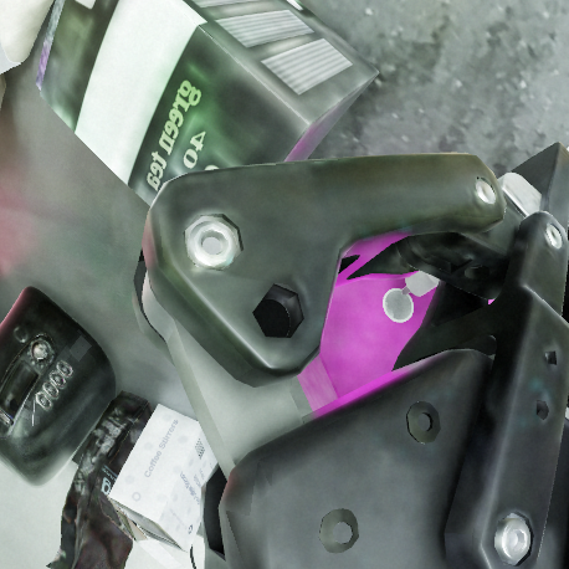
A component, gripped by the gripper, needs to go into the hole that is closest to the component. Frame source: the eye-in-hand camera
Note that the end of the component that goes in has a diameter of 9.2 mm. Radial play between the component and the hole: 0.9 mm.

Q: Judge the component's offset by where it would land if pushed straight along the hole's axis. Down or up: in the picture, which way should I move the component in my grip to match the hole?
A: down
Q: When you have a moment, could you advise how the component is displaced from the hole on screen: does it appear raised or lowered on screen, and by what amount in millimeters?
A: Raised, 3.2 mm
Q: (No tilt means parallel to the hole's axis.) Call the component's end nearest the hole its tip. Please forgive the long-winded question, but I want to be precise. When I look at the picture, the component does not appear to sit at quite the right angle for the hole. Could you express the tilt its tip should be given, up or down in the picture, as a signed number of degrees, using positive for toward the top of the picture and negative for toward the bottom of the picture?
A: +6°
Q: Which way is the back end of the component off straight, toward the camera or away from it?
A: Away from the camera, by 17°.
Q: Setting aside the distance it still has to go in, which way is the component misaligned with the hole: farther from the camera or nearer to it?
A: Farther
